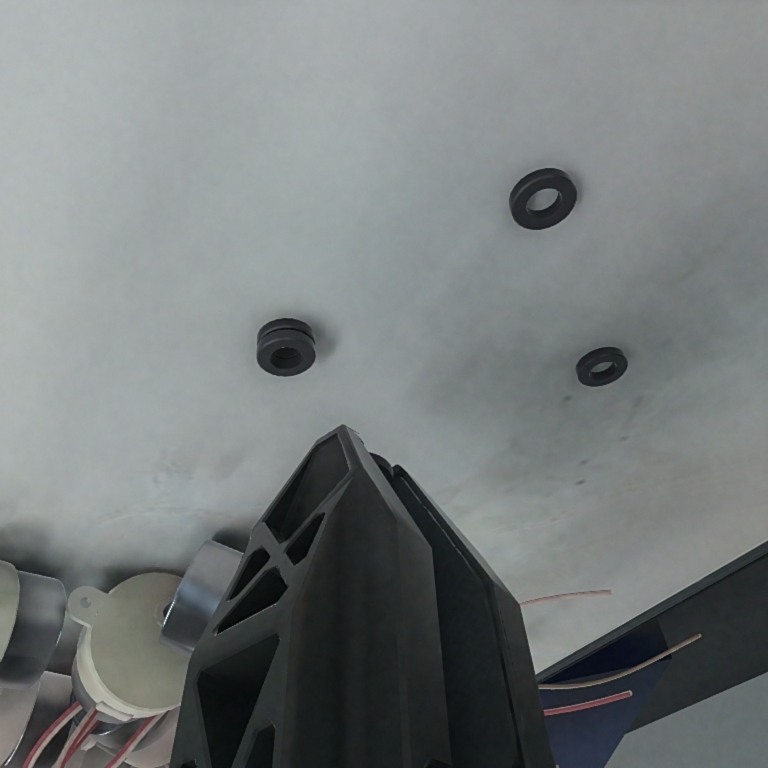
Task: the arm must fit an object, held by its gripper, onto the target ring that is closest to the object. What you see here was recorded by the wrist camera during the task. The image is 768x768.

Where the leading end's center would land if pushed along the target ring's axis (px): (353, 394)
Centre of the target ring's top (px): (286, 358)
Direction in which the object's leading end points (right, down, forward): [0.06, -0.68, 0.73]
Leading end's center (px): (364, 470)
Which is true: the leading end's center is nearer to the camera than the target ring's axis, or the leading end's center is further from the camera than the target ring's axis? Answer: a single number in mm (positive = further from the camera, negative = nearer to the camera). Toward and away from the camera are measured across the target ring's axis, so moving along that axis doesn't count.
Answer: 11
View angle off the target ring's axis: 48 degrees
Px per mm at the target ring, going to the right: 6.3
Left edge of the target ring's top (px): (256, 361)
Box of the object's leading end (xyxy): [334, 450, 393, 488]
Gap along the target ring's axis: 16 mm
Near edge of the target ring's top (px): (283, 338)
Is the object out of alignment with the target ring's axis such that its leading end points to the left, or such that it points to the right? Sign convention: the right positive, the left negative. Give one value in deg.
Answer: 11
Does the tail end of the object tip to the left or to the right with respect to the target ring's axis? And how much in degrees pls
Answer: Left, 11 degrees
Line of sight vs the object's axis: 50 degrees
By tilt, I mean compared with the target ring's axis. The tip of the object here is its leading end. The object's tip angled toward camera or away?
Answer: away
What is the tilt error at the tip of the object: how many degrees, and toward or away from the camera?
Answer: 8° away from the camera
